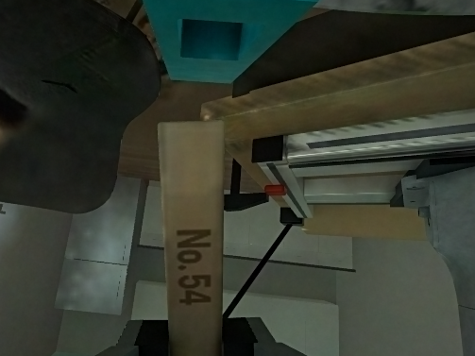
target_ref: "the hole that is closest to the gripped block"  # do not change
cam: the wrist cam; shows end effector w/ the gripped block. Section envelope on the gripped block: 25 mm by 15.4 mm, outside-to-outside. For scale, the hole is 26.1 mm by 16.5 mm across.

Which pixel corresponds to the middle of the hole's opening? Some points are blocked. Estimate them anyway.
(214, 44)
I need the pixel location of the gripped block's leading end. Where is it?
(189, 124)
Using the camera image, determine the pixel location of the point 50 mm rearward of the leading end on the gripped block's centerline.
(193, 284)
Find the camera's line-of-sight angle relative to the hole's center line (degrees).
74°
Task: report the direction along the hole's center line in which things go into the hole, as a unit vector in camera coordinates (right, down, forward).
[0.06, -0.95, -0.31]
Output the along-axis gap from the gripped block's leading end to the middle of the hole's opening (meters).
0.0180 m
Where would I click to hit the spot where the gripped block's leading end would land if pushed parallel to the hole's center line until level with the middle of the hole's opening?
(194, 48)
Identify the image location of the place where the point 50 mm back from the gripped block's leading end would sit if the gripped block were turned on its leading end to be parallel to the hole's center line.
(179, 279)
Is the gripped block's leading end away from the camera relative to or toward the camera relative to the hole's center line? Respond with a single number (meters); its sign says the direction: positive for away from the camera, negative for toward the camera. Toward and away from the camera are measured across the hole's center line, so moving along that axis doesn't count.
0.0039
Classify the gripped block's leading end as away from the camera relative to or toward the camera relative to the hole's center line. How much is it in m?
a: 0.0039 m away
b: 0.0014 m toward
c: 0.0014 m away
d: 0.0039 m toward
a
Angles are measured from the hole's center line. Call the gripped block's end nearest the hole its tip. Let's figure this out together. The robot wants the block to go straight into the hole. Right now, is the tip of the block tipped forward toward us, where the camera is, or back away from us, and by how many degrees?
Back away from us, 3 degrees.
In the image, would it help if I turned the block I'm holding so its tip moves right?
Yes
